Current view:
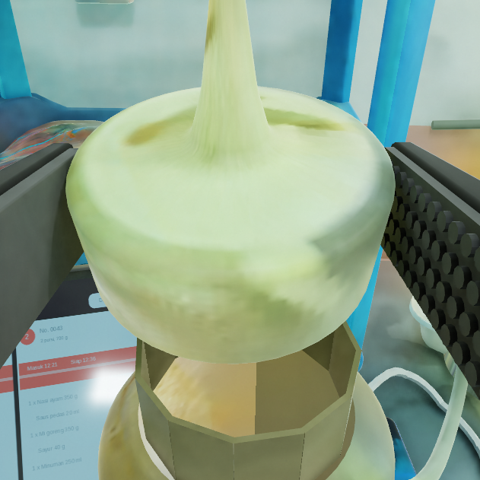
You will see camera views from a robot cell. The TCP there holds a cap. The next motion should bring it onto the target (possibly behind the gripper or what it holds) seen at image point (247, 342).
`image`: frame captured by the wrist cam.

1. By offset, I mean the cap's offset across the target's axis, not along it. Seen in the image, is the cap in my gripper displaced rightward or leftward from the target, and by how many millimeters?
Leftward, 3.4 mm
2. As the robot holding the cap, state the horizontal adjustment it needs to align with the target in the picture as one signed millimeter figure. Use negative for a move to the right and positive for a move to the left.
-3.4 mm
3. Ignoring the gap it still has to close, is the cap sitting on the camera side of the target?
No
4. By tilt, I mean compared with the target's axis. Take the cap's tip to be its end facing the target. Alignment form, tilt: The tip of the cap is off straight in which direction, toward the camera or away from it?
The tip is off straight by 13° away from the camera.
